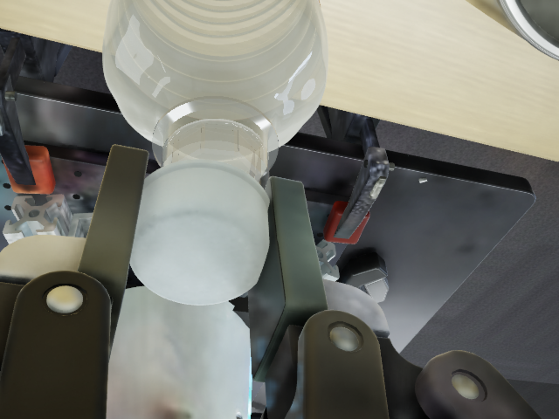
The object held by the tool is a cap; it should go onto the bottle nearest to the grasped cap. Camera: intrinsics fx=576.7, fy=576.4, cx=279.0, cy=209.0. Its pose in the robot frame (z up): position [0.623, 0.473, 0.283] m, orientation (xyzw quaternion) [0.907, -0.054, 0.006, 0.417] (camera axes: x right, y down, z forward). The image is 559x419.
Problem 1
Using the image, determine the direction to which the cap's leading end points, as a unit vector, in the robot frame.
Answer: [-0.04, -0.19, -0.98]
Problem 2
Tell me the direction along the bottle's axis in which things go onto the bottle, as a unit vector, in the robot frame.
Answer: [0.00, 0.00, -1.00]
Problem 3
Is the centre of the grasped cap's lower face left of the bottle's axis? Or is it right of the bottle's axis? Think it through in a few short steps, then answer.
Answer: Leading end at [201, 218], bottle at [215, 181]
Gap along the axis ≈ 16.9 mm
Pushed straight on, it lands at [204, 160]
Its miss has a component of 11.5 px left
Scale that way ≈ 4.45 px/mm
Offset = 11.5 / 4.45 = 2.6 mm
Final answer: left
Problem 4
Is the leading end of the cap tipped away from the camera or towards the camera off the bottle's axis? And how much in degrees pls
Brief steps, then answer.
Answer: Leading end at [201, 218]
10 mm back along its center line: [200, 251]
If it were straight, that would be at [200, 258]
The difference has a component of 6.2 px towards the camera
At about 3.12 px/mm, that's 6.2 / 3.12 = 2.0 mm
Its rear end leans asin(2.0 / 10) = 12° that way, so its leading end points away from the camera
Final answer: 12 degrees away
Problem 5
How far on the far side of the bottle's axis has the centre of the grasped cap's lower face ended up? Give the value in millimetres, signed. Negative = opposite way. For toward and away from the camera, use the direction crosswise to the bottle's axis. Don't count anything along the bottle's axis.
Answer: -6.8
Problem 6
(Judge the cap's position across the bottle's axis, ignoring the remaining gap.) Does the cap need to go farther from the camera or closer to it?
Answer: Farther from the camera, by 6.8 mm.
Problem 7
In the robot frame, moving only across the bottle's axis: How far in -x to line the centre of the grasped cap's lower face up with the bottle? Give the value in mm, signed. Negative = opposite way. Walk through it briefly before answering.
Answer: Move right ≈ 2.6 mm, along [0.98, -0.21, 0.00]
Move away from the camera ≈ 6.8 mm, along [-0.21, -0.98, 0.00]
x: 2.6 × 0.98 + 6.8 × -0.21 = 1.1 mm
Final answer: -1.1
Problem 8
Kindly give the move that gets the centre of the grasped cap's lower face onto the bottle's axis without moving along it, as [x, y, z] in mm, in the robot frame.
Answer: [1.1, -7.2, 0.0]
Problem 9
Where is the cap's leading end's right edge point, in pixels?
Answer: [272, 220]
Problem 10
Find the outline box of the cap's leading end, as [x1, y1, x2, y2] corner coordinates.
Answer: [128, 158, 272, 270]
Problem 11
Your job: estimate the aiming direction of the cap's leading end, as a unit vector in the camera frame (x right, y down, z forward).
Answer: [-0.07, -0.61, 0.79]
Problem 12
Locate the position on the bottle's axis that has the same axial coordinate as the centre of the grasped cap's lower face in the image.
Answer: [213, 239]
